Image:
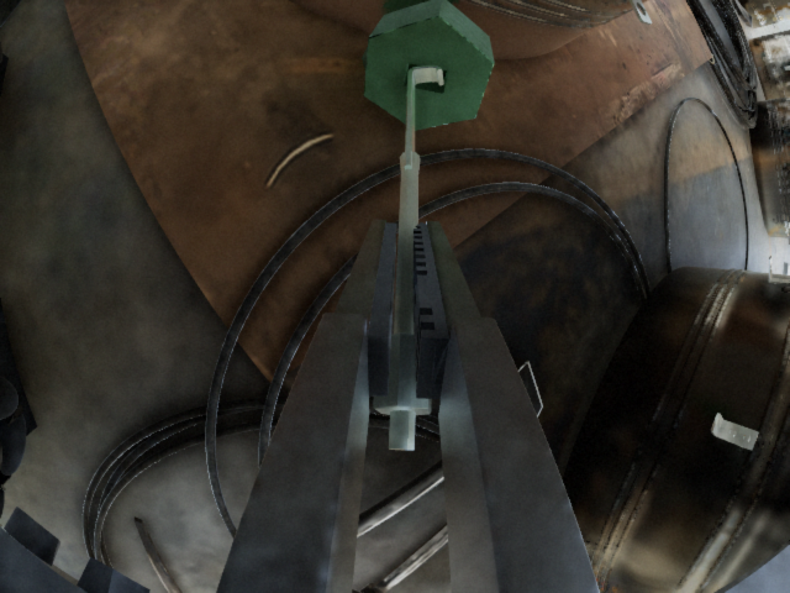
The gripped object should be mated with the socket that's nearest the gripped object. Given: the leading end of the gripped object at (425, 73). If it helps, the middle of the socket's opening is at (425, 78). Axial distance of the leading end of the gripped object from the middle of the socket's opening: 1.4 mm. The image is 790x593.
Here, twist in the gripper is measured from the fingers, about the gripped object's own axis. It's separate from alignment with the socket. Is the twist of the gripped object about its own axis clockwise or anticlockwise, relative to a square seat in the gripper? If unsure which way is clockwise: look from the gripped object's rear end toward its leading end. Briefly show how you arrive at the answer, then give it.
Across its leading end, its midline runs from (412, 74) to (438, 71)
Square in the fingers, that would run from (412, 72) to (438, 74)
So it's rolled about 11° anticlockwise
Final answer: Anticlockwise
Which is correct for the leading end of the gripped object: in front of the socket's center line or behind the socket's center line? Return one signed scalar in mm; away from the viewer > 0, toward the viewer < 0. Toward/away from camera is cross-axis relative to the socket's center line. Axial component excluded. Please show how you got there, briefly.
Leading end at (425, 73), socket at (425, 78)
Gap along the axis ≈ 1.4 mm
Pushed straight in, it lands at (425, 72)
Its miss has a component of 6.5 px toward the viewer
Scale that way ≈ 1.84 px/mm
Offset = 6.5 / 1.84 = 3.5 mm
Final answer: -3.5
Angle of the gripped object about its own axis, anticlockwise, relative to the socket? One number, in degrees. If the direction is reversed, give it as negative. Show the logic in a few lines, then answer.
Across its leading end, its midline runs from (412, 74) to (438, 71)
Matched to the socket, that would run from (412, 71) to (438, 75)
So it's rolled about 17° anticlockwise
Final answer: +17
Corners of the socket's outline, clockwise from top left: (406, 63), (449, 71), (443, 93), (402, 85)
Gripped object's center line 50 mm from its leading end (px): (428, 133)
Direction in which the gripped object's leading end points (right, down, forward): [0.04, -0.88, 0.47]
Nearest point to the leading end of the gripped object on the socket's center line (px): (425, 79)
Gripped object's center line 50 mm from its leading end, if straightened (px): (413, 132)
